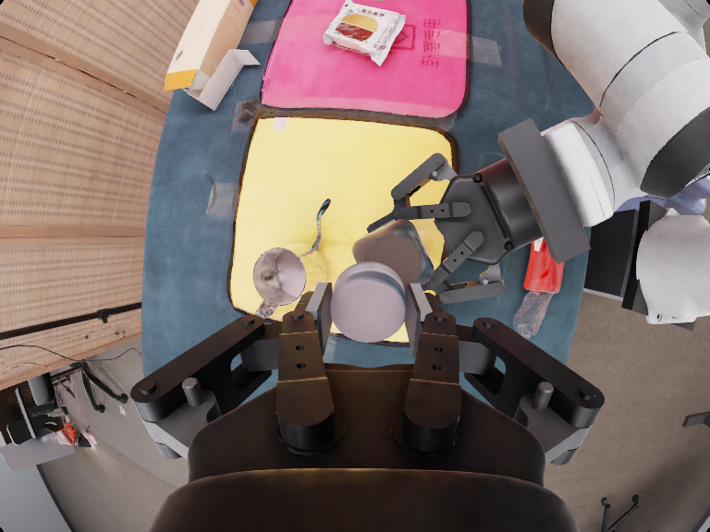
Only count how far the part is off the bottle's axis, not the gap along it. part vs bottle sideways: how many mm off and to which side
13 mm, left

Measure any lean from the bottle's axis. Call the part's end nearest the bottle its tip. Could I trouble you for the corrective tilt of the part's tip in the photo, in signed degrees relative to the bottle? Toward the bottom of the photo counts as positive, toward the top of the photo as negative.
+20°

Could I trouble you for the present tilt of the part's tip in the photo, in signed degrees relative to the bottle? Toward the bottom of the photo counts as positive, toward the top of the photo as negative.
-20°

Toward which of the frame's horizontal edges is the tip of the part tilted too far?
Toward the top edge

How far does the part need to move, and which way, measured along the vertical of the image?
16 mm toward the top

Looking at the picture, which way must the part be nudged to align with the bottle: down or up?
Up

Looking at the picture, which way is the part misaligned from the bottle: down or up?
Down

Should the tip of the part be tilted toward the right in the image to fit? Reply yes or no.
yes

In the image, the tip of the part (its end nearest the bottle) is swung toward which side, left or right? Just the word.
left

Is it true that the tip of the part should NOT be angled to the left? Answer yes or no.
yes
